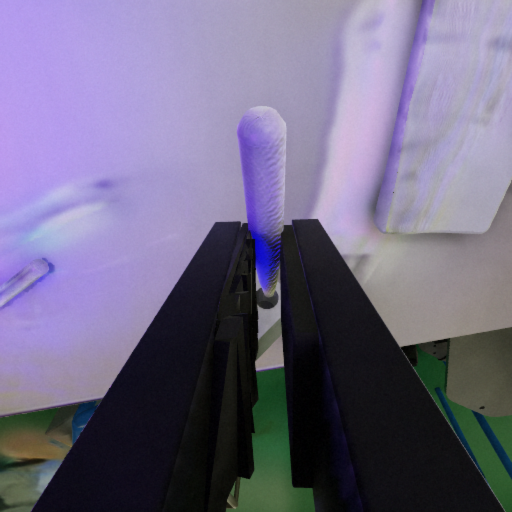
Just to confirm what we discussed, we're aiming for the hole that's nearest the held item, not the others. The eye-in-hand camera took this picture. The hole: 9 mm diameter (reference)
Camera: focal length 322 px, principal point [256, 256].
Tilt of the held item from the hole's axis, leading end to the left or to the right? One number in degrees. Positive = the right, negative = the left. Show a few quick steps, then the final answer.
Leading end at [268, 293]
50 mm back along its center line: [264, 178]
If it were straight, that would be at [284, 195]
The difference has a component of 22.5 px to the left
At about 5.29 px/mm, that's 22.5 / 5.29 = 4.3 mm
Its tail end leans asin(4.3 / 50) = 5° that way, so its leading end points to the right
Answer: +5
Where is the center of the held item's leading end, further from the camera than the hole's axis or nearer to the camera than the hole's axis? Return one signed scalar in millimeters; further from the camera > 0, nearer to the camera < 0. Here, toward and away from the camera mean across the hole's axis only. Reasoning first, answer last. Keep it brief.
Leading end at [268, 293], hole at [266, 297]
Gap along the axis ≈ 16.6 mm
Pushed straight in, it lands at [266, 310]
Its miss has a component of 12.3 px nearer to the camera
Scale that way ≈ 2.56 px/mm
Offset = 12.3 / 2.56 = 4.8 mm
Answer: -4.8
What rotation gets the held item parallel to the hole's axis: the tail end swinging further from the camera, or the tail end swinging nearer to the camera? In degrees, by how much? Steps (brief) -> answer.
Leading end at [268, 293]
50 mm back along its center line: [264, 178]
If it were straight, that would be at [284, 195]
The difference has a component of 14.5 px further from the camera
At about 4.14 px/mm, that's 14.5 / 4.14 = 3.5 mm
Its tail end leans asin(3.5 / 50) = 4° that way, so its leading end points nearer to the camera
Answer: 4 degrees nearer
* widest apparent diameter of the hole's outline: 24 px
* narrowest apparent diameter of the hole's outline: 22 px
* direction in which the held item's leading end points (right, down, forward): [0.05, 0.54, 0.84]
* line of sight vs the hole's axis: 21 degrees
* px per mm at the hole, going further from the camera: 2.5
